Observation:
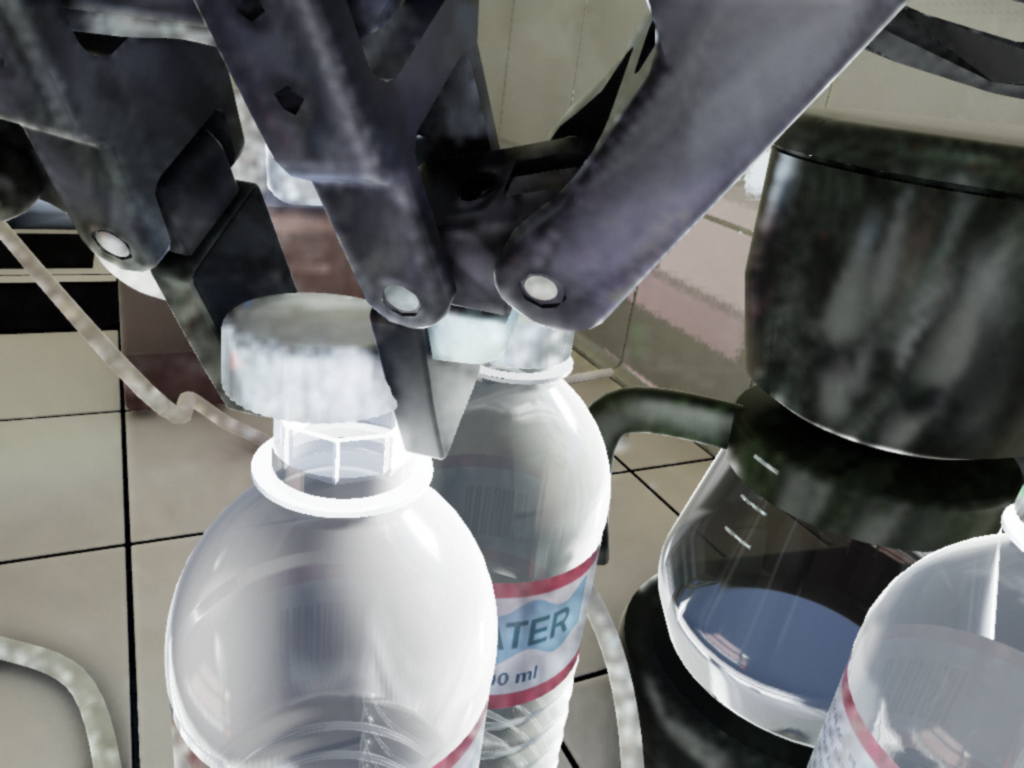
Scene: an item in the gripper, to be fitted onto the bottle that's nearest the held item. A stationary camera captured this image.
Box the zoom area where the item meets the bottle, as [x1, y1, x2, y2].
[130, 250, 480, 600]
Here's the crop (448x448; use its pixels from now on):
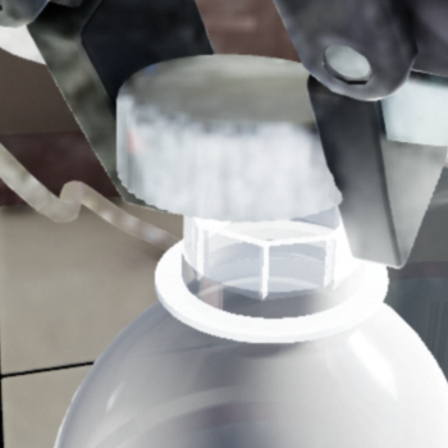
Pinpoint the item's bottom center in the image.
[242, 171]
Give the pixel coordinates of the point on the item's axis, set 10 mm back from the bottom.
[244, 97]
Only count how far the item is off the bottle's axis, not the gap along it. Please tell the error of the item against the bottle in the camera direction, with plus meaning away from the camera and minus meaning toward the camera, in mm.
-5 mm
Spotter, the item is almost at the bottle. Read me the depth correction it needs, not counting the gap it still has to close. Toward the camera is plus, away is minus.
-5 mm
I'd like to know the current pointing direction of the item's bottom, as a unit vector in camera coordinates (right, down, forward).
[-0.13, 0.92, 0.38]
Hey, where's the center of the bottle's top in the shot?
[277, 203]
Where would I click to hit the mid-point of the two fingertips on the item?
[291, 180]
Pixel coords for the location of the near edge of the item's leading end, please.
[238, 224]
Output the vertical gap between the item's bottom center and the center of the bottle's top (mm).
7
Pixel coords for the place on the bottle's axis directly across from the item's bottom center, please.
[278, 155]
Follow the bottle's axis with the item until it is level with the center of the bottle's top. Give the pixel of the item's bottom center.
[241, 221]
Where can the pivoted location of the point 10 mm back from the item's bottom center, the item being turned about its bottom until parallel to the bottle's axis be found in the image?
[244, 98]
